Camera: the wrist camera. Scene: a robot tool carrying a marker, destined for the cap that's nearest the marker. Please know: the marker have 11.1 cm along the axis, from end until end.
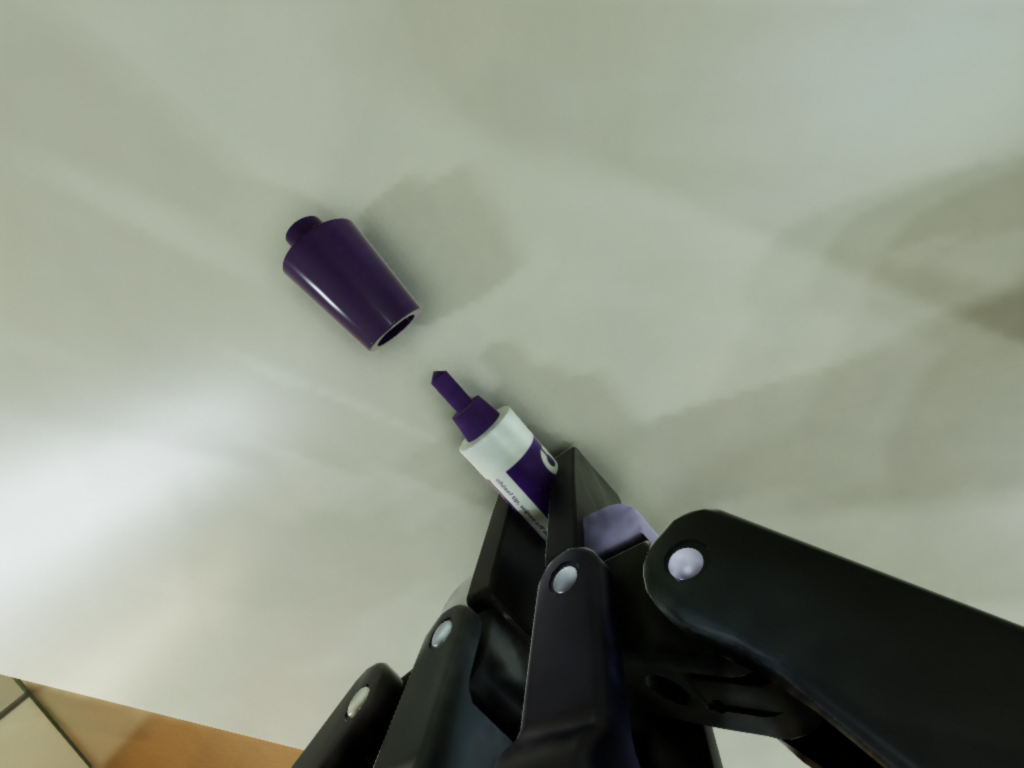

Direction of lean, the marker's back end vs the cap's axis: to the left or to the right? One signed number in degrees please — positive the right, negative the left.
-1.0
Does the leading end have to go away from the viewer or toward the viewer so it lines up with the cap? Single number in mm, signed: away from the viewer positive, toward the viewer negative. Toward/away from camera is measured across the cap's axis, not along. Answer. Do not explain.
-2
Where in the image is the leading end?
(433, 371)
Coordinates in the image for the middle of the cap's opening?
(396, 330)
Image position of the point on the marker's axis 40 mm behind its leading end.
(534, 484)
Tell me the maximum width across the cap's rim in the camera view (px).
48 px
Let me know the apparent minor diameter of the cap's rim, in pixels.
8 px
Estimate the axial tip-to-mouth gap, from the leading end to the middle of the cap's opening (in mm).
13 mm
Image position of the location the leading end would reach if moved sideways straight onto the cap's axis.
(433, 370)
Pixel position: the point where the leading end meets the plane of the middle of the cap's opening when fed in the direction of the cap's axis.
(396, 331)
